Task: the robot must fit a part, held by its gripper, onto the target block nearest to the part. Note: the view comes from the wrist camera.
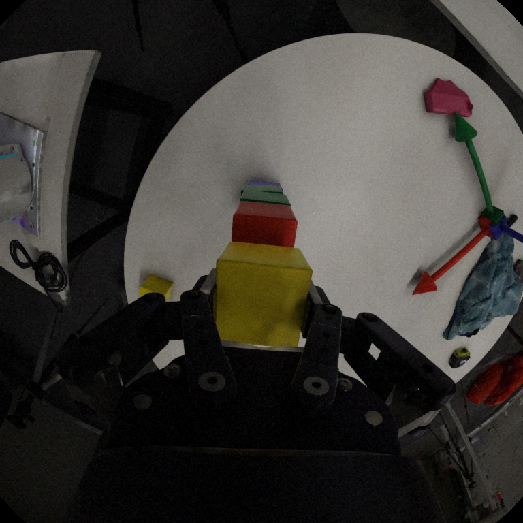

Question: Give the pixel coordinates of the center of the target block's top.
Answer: [262, 246]
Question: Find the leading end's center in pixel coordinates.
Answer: [261, 277]
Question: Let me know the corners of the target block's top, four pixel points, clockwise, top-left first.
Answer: [232, 213], [298, 220], [288, 276], [229, 270]
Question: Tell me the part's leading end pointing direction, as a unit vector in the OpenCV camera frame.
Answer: [0.00, -0.28, 0.96]
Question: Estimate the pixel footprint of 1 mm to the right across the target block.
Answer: 1.3
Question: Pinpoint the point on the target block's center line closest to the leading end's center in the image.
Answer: [262, 261]
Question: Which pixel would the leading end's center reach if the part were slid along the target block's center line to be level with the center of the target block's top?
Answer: [261, 261]
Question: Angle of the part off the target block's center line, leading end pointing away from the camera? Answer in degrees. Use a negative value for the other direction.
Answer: 10
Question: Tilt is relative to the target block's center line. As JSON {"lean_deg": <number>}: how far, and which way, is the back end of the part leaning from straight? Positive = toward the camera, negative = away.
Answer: {"lean_deg": 10}
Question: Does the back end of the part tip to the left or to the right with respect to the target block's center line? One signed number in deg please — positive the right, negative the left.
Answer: 0
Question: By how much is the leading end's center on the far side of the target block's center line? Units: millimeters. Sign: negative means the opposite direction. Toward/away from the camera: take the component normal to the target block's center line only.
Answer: 13.6
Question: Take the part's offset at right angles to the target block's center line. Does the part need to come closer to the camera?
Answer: Yes.
